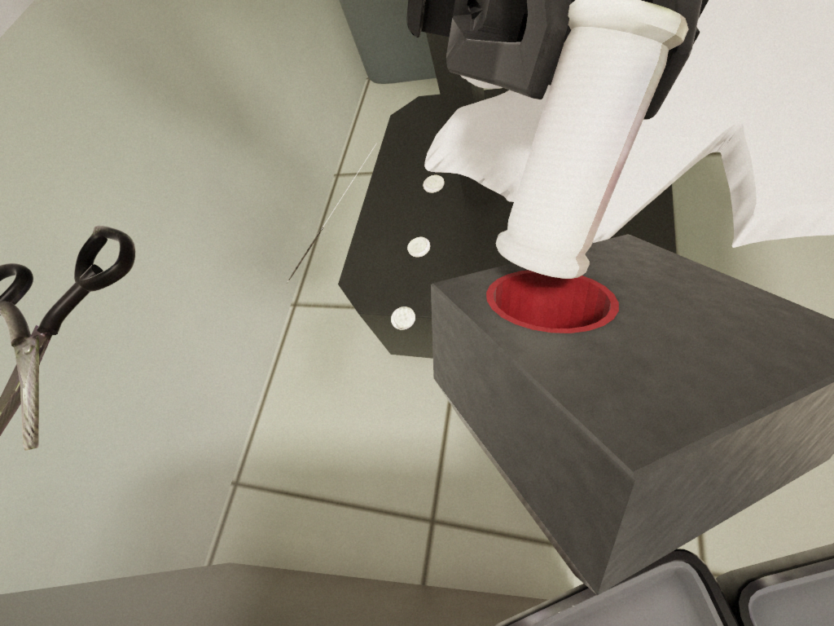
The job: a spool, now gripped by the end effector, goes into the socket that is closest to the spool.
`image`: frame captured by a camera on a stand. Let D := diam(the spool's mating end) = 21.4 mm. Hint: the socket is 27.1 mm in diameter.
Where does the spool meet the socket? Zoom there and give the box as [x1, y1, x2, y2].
[280, 0, 790, 510]
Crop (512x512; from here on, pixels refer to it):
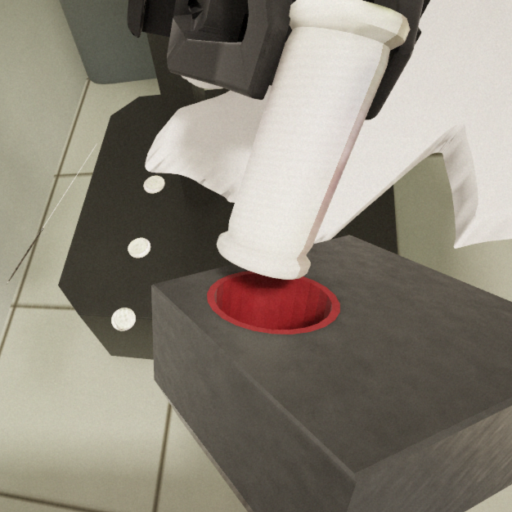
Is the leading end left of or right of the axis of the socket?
Left
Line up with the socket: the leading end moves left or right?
Right
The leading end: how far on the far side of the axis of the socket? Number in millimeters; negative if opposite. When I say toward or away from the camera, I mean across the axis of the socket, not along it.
+1
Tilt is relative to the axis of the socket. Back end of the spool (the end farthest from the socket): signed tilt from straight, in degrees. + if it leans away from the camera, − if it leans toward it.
8°
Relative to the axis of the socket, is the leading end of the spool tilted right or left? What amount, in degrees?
13 deg left
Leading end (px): (259, 260)
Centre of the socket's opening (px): (271, 298)
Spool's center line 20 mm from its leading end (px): (291, 174)
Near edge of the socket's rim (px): (268, 329)
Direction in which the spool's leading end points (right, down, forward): [-0.22, 0.87, 0.45]
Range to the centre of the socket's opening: 11.2 cm
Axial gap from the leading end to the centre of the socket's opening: 9 mm
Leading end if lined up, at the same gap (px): (275, 263)
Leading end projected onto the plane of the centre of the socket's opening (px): (256, 295)
